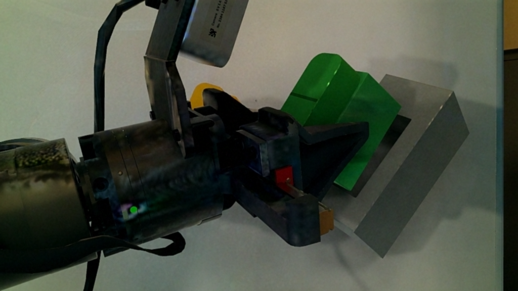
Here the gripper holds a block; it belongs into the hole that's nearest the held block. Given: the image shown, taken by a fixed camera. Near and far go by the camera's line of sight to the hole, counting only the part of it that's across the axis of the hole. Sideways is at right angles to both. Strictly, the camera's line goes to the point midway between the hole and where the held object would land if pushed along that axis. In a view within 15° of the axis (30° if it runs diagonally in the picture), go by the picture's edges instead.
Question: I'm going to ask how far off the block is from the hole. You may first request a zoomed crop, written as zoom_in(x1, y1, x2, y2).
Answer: zoom_in(230, 50, 440, 260)
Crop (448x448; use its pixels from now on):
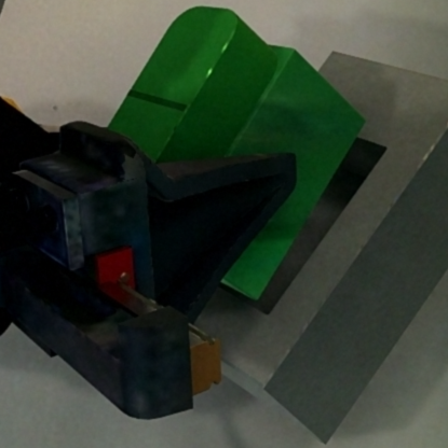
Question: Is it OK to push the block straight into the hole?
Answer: No. Swing the block's back end 10° right and 6° towards the camera, pivoting on its leading end. Then guide it straight in.
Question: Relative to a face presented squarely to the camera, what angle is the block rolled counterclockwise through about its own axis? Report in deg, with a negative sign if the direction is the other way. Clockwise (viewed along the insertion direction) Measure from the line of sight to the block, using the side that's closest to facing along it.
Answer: +13
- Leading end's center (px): [275, 196]
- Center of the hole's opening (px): [287, 211]
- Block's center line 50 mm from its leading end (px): [172, 113]
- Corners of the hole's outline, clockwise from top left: [304, 119], [388, 147], [268, 315], [192, 271]
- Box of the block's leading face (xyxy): [192, 102, 367, 301]
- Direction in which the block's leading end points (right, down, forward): [0.71, 0.45, 0.54]
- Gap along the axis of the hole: 8.9 mm
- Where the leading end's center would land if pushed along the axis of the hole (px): [286, 211]
